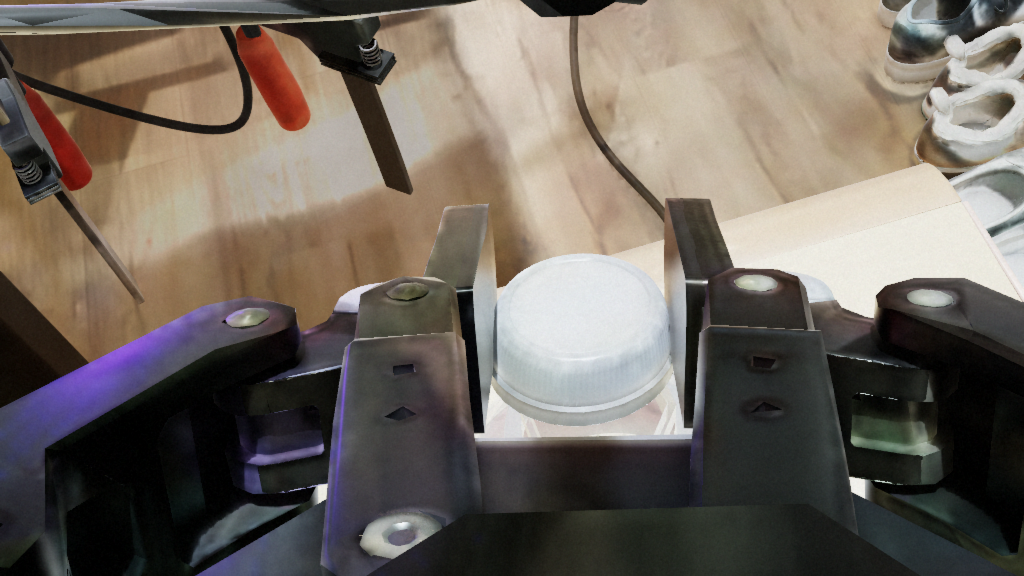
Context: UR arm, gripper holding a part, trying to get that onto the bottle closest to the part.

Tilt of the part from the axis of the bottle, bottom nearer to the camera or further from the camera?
Nearer
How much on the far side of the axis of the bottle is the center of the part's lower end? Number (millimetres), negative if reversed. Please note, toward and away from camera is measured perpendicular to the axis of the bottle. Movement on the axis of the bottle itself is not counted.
6.0
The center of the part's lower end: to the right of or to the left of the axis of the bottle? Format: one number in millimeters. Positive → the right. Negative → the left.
-1.7
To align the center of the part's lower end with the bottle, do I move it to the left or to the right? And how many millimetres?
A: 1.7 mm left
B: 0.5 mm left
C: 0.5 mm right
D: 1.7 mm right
D
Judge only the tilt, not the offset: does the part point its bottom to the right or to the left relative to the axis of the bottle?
Left
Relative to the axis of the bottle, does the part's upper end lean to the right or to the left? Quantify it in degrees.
Right, 3 deg
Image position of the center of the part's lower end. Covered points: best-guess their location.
(580, 357)
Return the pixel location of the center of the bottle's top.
(596, 403)
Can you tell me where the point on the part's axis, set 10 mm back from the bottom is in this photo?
(578, 310)
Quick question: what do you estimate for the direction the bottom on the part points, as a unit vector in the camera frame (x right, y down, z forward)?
[0.07, 0.75, 0.66]
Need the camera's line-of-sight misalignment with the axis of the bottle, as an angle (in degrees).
24 deg
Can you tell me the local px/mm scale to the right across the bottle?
6.3
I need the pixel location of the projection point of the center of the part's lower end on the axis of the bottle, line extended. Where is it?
(595, 390)
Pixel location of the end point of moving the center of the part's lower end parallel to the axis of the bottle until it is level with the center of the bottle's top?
(582, 370)
